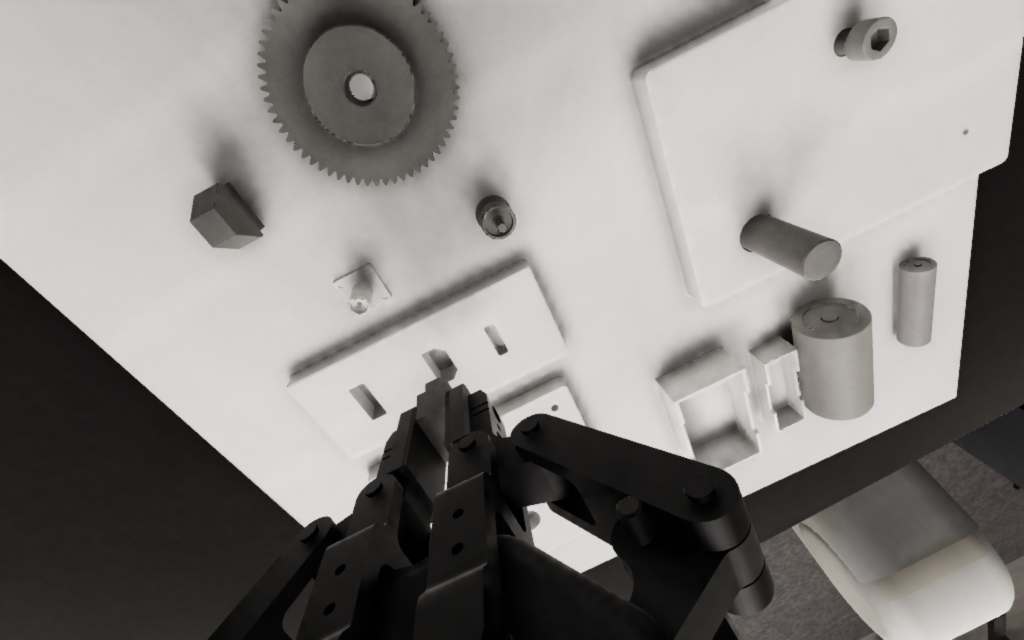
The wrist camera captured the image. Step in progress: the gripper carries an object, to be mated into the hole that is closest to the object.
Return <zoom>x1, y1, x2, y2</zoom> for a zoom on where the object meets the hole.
<zoom>350, 280, 490, 420</zoom>
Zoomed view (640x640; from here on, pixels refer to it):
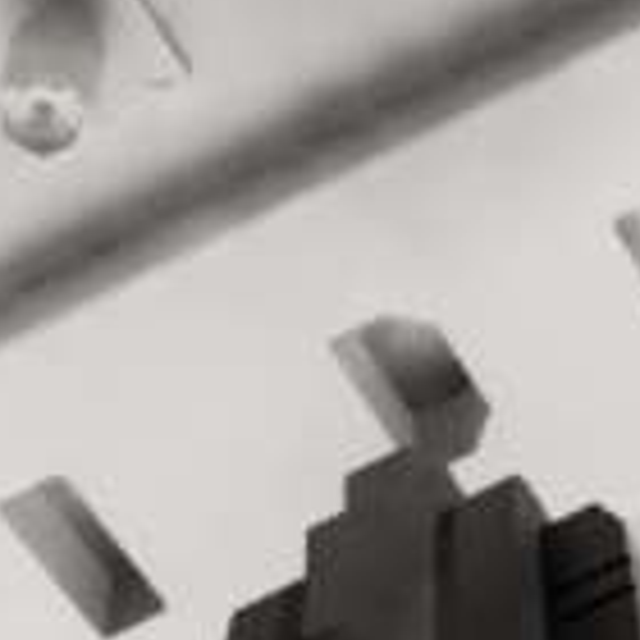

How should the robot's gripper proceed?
Swing the object's tail end 5 deg further from the camera, pivoting on its leading end. Shift the object 2 mm further from the camera. Then push it straight in.

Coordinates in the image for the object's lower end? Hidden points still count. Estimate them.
(431, 526)

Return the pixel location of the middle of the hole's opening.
(416, 390)

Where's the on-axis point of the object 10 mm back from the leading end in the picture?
(434, 590)

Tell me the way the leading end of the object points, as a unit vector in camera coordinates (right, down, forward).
[-0.16, -0.38, 0.91]

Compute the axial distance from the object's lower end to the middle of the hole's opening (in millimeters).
25

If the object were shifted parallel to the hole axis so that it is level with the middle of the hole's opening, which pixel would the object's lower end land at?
(417, 375)

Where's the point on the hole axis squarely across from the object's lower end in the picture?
(431, 542)
